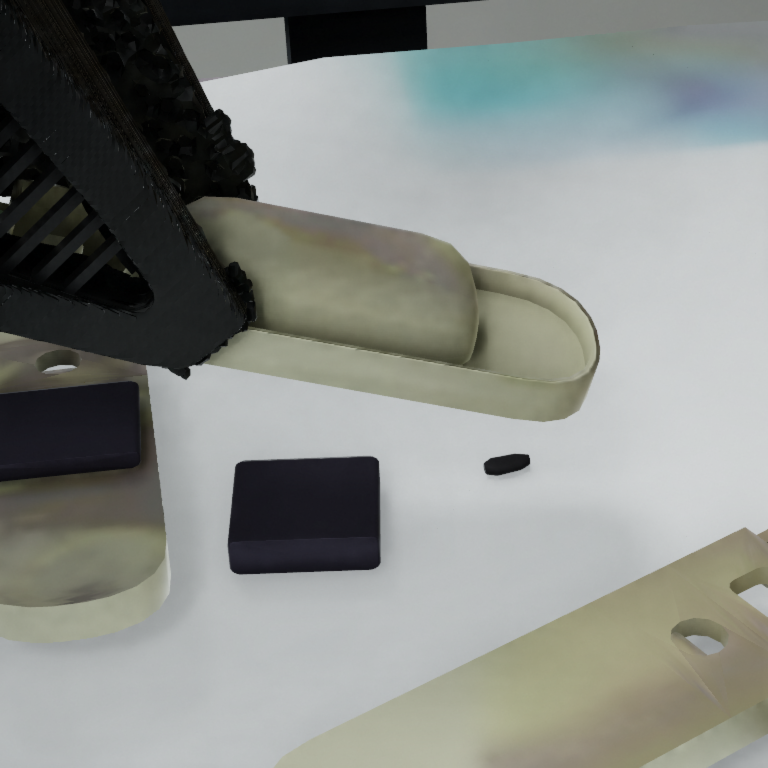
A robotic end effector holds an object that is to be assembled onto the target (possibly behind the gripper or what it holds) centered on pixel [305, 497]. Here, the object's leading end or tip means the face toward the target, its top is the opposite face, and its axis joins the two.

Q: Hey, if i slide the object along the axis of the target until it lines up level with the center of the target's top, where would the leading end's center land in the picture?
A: (290, 524)
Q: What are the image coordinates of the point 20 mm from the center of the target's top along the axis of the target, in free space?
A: (297, 404)
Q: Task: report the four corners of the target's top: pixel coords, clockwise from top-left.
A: (234, 459), (380, 453), (380, 538), (225, 543)
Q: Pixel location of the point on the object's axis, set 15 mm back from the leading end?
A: (291, 241)
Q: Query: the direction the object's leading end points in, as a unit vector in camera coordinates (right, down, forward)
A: [-0.23, 0.80, 0.56]
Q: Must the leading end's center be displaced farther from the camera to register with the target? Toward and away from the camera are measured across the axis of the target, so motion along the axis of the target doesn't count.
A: yes
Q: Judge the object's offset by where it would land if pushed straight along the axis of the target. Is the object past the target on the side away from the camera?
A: No
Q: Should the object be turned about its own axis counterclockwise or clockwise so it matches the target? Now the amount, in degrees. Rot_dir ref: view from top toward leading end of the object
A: clockwise, 1°
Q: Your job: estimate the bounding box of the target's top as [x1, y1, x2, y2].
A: [225, 453, 380, 543]
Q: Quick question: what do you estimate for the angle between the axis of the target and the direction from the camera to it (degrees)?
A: 54°
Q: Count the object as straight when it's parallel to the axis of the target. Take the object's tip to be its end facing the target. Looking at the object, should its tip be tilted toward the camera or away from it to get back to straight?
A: toward
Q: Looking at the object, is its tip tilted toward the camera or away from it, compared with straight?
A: away
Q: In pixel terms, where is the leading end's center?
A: (272, 317)
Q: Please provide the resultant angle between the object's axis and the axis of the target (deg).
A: 16°
